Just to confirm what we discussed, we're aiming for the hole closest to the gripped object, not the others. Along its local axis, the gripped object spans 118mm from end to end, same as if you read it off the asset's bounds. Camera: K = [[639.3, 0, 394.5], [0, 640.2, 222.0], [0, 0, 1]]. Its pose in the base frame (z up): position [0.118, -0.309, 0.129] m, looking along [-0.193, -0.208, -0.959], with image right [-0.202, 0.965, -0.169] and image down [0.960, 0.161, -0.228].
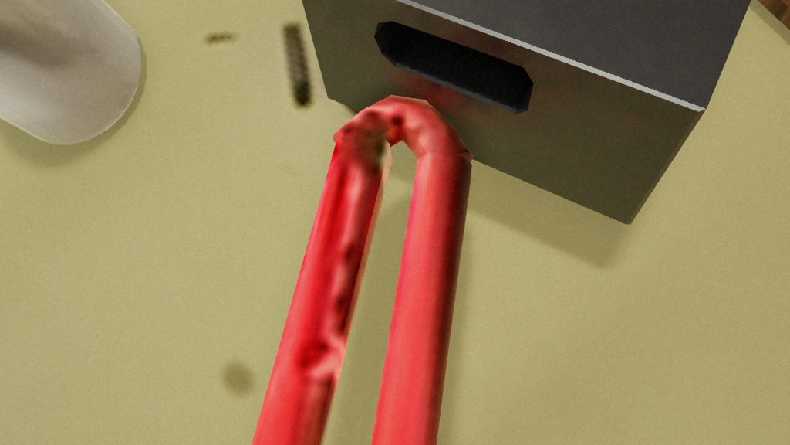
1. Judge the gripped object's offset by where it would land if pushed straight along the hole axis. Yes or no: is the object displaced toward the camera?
No
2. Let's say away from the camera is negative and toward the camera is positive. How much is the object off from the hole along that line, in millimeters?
-13 mm
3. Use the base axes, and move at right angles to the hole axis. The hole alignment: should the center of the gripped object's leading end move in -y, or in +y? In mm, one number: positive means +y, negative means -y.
+7
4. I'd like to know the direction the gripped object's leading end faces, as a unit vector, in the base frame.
[-0.99, -0.04, -0.16]
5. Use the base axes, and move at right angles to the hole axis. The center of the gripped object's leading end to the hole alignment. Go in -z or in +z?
+z
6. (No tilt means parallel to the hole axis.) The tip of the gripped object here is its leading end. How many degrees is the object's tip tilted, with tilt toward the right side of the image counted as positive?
-17°
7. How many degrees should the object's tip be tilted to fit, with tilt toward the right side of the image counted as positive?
17°
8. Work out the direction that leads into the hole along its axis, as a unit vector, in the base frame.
[-0.94, 0.26, -0.22]
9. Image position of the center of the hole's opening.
(449, 65)
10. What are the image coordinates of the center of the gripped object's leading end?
(410, 100)
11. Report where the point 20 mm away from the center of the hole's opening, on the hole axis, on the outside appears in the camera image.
(381, 177)
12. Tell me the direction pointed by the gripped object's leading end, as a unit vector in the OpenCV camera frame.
[0.19, -0.92, 0.36]
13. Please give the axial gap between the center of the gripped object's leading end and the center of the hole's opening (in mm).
1 mm
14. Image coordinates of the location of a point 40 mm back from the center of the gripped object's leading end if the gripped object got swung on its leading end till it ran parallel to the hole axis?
(273, 319)
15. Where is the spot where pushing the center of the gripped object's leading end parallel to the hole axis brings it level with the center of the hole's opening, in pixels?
(412, 96)
